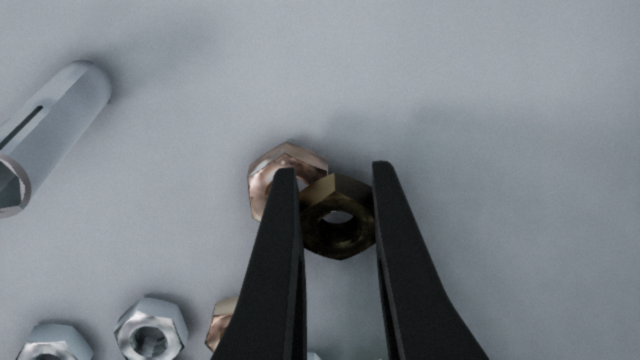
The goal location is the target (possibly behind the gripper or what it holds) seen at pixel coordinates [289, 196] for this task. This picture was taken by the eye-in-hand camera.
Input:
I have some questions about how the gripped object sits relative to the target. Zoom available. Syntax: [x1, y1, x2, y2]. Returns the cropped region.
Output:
[170, 0, 510, 340]
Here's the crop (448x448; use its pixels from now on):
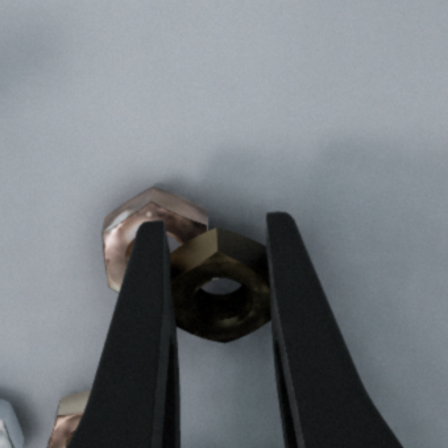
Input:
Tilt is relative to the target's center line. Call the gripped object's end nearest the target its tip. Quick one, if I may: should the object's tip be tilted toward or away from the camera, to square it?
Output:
Away
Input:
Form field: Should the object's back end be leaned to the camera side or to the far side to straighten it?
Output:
The back end should be leaned 12° to the camera side.
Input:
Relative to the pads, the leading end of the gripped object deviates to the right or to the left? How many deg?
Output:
0 deg
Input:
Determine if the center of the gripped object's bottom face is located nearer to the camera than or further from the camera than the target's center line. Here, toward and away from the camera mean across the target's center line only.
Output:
further
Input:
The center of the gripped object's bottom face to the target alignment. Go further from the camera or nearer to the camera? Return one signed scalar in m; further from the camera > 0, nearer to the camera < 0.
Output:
-0.001
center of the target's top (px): x=157, y=259
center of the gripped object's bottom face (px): x=220, y=271
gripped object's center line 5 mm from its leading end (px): x=221, y=292
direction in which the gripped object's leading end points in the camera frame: [-0.01, -0.58, 0.81]
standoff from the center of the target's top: 0.003 m
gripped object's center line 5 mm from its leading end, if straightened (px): x=221, y=286
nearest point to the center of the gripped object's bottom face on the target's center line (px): x=156, y=266
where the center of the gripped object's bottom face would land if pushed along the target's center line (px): x=219, y=263
